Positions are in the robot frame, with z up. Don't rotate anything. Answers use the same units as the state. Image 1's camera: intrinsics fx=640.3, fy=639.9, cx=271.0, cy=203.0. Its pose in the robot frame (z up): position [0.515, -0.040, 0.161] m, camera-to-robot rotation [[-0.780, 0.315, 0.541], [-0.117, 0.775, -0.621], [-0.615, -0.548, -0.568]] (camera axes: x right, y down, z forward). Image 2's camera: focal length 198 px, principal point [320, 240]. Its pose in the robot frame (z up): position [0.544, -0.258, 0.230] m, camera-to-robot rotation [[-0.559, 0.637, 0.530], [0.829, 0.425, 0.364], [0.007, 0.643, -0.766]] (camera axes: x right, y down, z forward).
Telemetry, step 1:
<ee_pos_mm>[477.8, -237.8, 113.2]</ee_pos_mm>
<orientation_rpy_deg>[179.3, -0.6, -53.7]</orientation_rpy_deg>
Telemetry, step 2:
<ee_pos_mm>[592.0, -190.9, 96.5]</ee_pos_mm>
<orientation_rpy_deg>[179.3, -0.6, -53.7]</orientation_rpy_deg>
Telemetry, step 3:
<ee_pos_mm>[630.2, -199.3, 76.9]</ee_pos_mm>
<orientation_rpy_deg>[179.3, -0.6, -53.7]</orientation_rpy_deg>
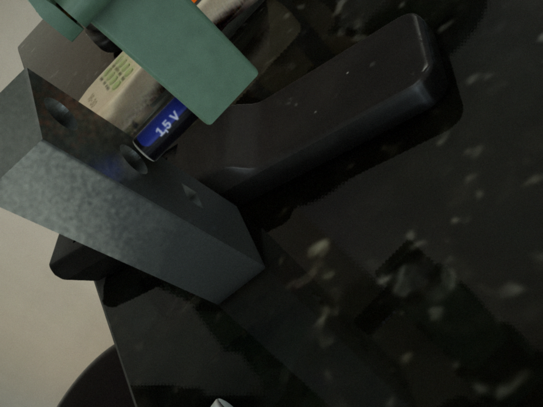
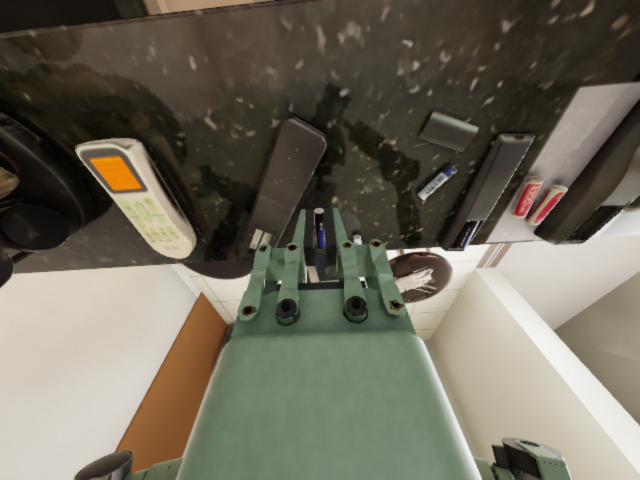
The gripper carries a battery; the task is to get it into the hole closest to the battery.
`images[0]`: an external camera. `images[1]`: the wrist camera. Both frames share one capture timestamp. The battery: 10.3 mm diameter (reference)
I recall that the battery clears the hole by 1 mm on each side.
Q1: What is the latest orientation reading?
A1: [179.3, -0.6, -53.7]
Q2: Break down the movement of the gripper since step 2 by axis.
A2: [38.2, -8.4, -19.6]
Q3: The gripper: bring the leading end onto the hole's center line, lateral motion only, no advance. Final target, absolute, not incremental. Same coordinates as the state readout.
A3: [628.9, -196.5, 78.4]
